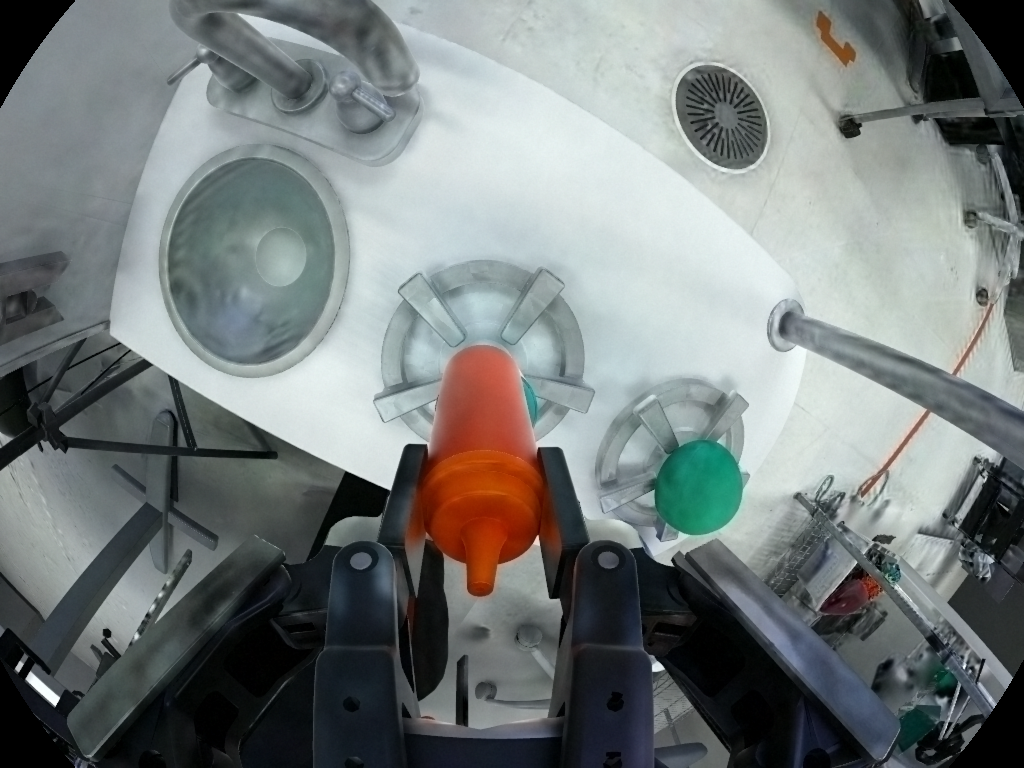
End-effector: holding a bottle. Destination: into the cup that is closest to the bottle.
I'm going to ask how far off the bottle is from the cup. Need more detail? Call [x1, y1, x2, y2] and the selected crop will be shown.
[230, 230, 680, 680]
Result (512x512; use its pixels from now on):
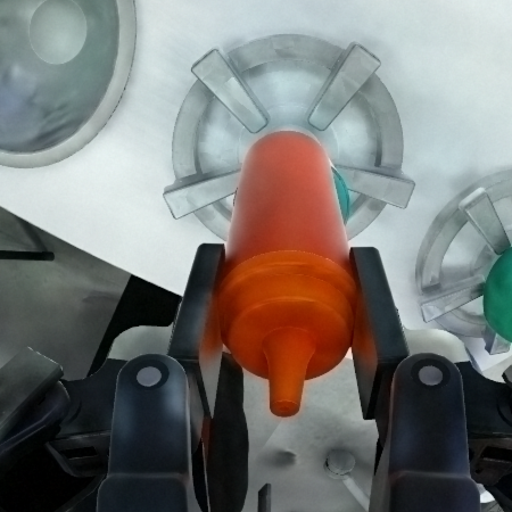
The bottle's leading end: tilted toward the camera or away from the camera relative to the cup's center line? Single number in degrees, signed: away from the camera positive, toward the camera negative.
-0.5
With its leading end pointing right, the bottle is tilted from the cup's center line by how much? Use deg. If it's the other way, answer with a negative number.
-0.5
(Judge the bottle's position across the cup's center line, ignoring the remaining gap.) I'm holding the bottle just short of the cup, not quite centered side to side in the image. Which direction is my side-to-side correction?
Rightward.
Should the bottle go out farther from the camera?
Yes
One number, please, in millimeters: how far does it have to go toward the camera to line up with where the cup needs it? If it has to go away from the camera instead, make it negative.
-17 mm
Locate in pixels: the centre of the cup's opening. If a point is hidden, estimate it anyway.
[291, 209]
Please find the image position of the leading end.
[286, 172]
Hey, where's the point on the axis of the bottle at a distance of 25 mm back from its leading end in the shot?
[288, 197]
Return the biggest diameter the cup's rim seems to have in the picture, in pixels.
111 px
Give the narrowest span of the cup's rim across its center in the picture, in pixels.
101 px
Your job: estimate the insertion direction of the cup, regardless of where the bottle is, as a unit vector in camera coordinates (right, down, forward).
[-0.09, -0.35, 0.93]
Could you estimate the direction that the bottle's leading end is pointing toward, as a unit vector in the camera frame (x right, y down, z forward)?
[-0.10, -0.35, 0.93]
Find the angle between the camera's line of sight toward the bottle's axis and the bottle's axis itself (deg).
20.5°
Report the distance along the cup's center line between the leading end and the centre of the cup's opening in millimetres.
2 mm
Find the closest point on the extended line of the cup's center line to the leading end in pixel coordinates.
[292, 211]
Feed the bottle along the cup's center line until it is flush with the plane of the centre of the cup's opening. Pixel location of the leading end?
[286, 170]
